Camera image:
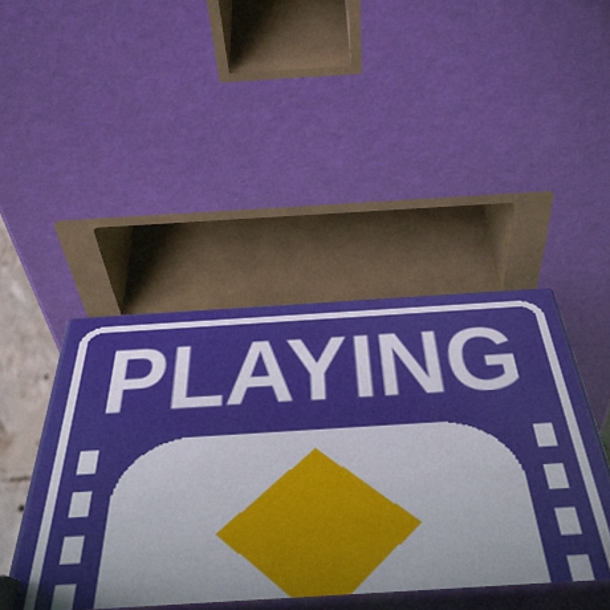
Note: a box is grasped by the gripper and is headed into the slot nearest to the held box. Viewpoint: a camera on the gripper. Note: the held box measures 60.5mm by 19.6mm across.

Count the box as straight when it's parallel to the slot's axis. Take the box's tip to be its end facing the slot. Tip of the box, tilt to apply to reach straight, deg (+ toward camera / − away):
7°
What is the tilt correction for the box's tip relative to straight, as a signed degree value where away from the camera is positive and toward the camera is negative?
-7°
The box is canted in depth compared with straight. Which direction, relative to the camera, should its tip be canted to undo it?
Toward the camera
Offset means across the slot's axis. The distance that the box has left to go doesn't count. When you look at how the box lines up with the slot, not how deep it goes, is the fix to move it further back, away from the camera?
Yes
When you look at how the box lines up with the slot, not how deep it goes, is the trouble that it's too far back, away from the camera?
No
